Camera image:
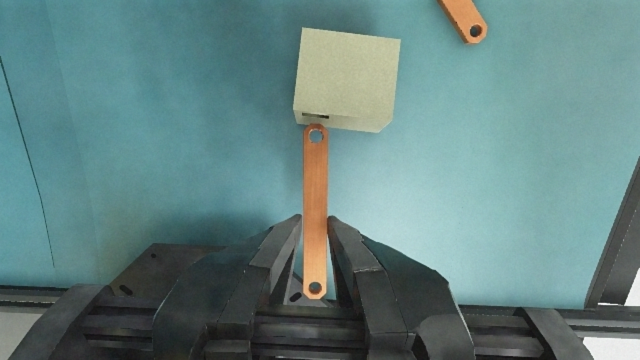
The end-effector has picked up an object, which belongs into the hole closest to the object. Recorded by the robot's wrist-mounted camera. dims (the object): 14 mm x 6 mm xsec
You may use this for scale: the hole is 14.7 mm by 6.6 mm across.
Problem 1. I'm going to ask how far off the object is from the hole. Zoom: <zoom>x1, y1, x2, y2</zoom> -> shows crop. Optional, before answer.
<zoom>240, 90, 370, 220</zoom>
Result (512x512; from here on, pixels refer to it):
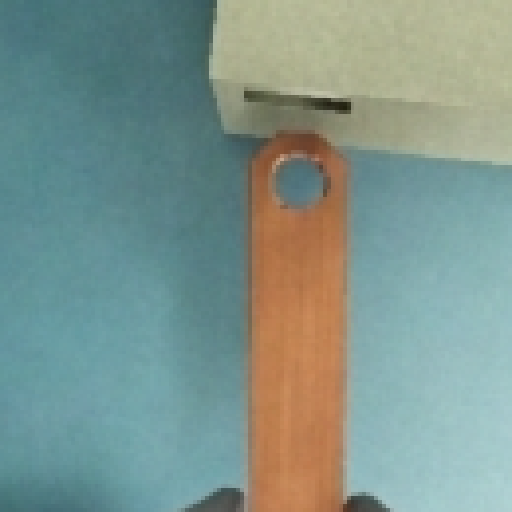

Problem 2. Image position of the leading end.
(298, 133)

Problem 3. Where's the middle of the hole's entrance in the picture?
(297, 101)

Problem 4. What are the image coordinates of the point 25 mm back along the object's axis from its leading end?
(297, 306)

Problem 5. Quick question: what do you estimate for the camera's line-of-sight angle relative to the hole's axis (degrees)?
75

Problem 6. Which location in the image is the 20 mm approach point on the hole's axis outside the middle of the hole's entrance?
(281, 246)

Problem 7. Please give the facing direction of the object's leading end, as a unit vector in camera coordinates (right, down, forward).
[0.01, -0.99, -0.12]

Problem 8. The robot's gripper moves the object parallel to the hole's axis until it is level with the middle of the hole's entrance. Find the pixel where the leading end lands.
(300, 117)

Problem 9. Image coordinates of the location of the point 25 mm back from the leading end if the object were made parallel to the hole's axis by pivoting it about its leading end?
(279, 305)

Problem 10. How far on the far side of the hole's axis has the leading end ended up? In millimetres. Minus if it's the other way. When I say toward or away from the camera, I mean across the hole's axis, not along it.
8.2

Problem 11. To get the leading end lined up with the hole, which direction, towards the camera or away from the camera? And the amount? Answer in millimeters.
8.2 mm towards

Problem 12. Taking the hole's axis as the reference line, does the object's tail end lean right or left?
right

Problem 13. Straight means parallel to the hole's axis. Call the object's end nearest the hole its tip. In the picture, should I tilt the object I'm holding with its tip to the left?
No

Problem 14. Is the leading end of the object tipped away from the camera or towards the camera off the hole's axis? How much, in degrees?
8° towards

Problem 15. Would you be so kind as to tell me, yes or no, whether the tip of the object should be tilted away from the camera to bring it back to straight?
Yes
